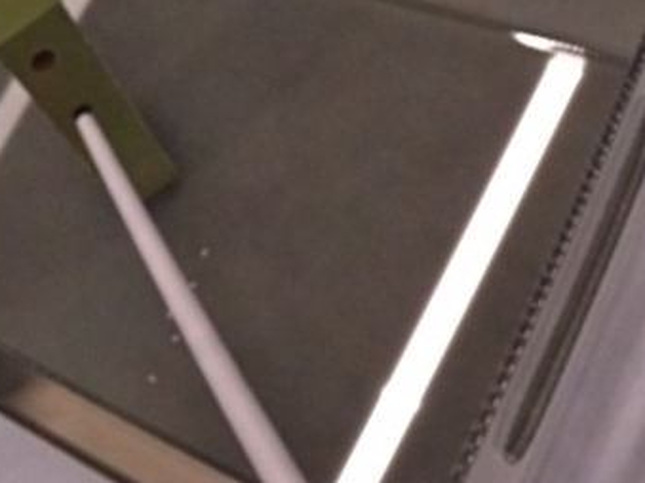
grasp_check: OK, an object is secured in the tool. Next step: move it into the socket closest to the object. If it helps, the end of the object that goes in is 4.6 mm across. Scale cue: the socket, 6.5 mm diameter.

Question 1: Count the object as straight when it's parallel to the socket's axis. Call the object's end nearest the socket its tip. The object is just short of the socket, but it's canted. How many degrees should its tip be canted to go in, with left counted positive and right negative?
+3°
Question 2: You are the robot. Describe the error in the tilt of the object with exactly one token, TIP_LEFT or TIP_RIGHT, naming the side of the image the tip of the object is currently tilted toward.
TIP_RIGHT
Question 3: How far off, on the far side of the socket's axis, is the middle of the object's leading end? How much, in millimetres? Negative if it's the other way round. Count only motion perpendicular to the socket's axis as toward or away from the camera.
+4
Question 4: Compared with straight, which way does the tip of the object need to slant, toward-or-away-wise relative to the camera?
Toward the camera
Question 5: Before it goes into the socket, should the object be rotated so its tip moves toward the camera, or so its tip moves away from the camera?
It should be rotated so its tip moves toward the camera.
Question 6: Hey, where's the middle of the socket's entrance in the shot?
x=43, y=60
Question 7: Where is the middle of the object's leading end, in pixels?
x=84, y=119
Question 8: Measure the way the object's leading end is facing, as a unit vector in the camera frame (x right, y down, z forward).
[-0.49, -0.71, 0.51]
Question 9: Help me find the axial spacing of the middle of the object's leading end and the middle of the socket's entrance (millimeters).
21 mm
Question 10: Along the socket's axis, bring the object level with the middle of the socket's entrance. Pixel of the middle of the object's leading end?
x=51, y=67
